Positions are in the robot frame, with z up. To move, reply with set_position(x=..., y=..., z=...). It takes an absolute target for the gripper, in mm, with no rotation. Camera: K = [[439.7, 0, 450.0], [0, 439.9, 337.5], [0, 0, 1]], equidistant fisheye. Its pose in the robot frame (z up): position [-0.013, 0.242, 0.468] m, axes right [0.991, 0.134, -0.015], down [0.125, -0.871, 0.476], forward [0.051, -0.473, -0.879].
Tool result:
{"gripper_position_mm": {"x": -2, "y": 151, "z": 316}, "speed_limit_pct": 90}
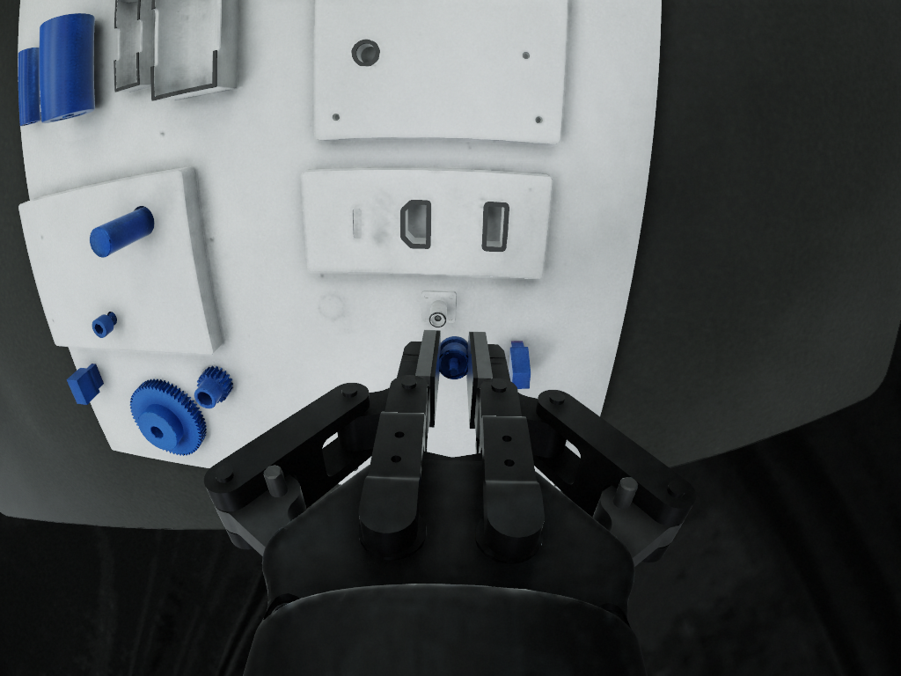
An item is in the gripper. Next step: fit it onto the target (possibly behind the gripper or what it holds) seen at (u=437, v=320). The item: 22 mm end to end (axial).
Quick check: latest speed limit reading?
90%

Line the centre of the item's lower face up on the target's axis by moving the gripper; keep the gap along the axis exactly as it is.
set_position(x=-10, y=152, z=316)
